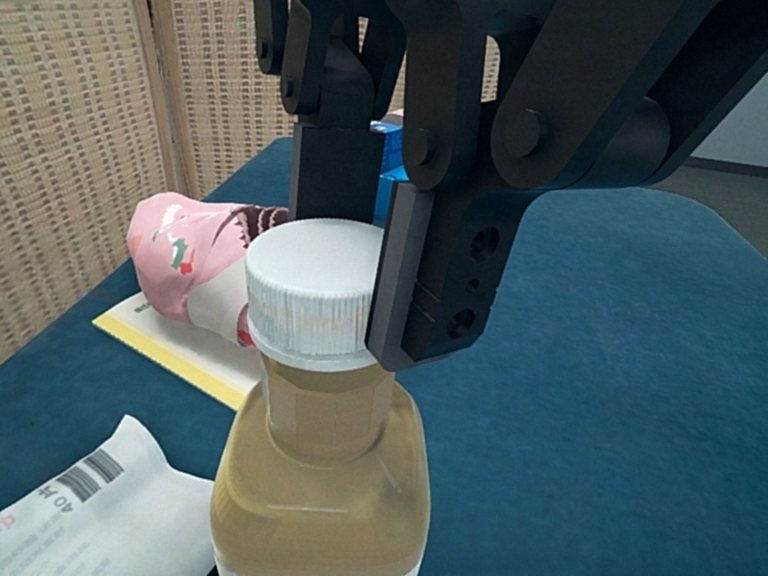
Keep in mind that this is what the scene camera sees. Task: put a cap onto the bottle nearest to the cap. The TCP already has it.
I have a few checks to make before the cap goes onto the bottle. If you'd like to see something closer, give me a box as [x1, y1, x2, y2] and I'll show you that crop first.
[160, 230, 430, 500]
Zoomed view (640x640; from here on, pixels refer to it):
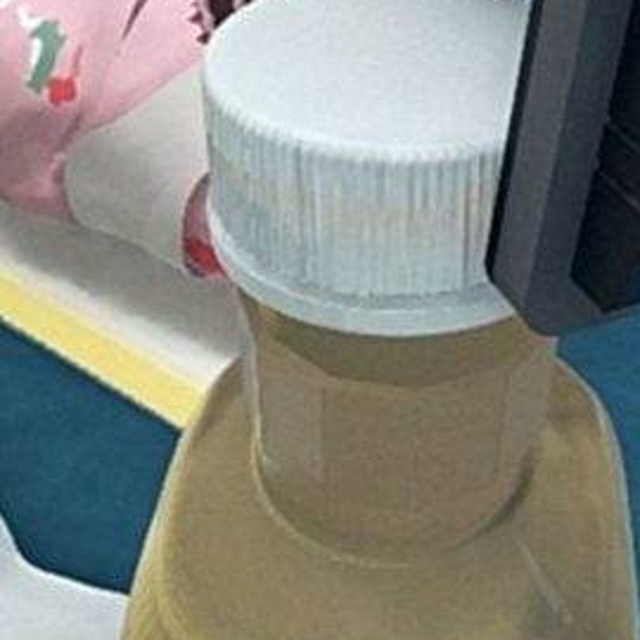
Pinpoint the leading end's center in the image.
x=403, y=209
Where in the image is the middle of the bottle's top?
x=405, y=274
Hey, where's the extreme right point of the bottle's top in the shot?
x=565, y=279
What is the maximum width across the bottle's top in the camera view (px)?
328
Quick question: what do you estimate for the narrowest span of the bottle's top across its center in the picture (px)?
221
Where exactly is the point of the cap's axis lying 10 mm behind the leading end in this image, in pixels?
x=404, y=125
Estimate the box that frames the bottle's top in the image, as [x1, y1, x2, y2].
[237, 177, 565, 399]
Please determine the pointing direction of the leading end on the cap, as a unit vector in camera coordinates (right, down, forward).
[-0.07, 0.85, 0.53]
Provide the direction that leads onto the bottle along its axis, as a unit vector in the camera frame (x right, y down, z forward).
[-0.10, 0.82, 0.57]
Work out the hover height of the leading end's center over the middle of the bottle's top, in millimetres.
3.7
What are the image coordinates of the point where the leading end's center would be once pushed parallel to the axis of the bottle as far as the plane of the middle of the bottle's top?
x=402, y=237
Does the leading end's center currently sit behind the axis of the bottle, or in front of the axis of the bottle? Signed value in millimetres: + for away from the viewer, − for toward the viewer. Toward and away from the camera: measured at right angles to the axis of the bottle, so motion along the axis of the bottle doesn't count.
5.7
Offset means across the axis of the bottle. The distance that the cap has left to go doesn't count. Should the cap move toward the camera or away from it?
toward
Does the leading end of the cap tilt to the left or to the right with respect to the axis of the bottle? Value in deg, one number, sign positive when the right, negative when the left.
1
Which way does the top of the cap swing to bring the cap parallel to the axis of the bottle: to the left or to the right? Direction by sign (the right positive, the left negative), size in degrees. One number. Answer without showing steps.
1
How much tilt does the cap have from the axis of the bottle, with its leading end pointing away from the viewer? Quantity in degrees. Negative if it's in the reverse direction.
-3
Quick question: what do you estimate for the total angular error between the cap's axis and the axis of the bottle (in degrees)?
3
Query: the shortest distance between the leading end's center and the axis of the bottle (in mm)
5.7
